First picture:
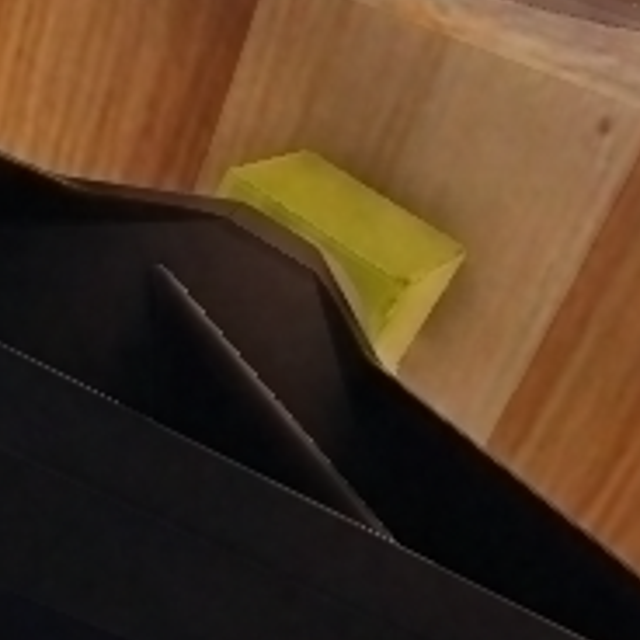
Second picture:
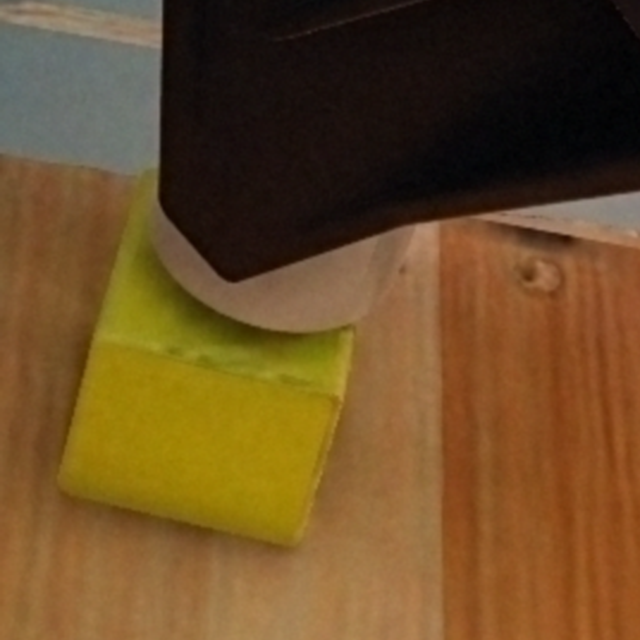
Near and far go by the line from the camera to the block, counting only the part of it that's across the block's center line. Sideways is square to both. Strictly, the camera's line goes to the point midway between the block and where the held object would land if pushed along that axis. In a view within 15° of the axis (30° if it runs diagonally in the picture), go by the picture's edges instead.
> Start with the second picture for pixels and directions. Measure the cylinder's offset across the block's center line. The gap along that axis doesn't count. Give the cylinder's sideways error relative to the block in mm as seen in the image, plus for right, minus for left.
+2.3 mm

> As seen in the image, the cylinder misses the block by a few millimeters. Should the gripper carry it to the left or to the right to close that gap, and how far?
To the left, 2.3 mm

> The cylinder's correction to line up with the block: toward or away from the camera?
Toward
